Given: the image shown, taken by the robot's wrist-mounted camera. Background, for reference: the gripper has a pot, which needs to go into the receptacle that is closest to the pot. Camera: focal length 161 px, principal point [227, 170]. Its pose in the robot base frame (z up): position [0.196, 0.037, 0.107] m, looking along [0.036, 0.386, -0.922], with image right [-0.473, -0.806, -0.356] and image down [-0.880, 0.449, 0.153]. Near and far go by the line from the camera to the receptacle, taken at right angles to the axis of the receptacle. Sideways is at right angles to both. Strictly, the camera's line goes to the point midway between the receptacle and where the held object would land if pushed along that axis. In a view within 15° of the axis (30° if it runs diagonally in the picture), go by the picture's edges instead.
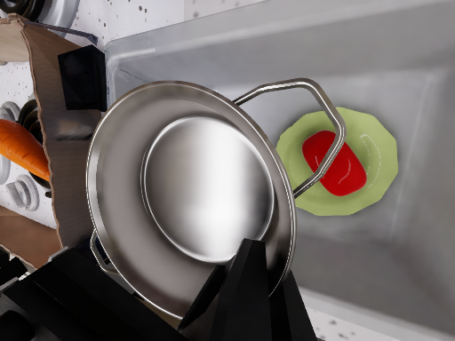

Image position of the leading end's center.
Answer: [200, 192]

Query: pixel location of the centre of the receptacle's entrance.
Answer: [249, 167]

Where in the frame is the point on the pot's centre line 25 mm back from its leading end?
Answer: [168, 210]

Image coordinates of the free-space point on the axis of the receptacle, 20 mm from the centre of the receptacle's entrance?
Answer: [241, 172]

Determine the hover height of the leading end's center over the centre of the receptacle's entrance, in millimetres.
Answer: 29.6 mm

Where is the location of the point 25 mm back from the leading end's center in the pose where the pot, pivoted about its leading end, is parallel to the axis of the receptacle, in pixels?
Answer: [168, 210]

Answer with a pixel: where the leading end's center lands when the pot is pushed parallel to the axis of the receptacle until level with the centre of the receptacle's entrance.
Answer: [221, 181]

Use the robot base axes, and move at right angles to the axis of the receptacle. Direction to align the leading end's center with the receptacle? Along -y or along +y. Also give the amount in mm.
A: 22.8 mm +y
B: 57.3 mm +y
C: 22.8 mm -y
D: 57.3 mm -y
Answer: C

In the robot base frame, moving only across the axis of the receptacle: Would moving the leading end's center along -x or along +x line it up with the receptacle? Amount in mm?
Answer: -x, 0.7 mm

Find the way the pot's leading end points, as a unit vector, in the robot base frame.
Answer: [0.00, 0.00, -1.00]

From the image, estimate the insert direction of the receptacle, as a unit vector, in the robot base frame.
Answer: [0.00, 0.00, -1.00]

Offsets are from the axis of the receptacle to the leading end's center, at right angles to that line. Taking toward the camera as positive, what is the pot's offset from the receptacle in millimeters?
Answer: -22.8 mm

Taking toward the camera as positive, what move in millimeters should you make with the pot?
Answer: 22.8 mm
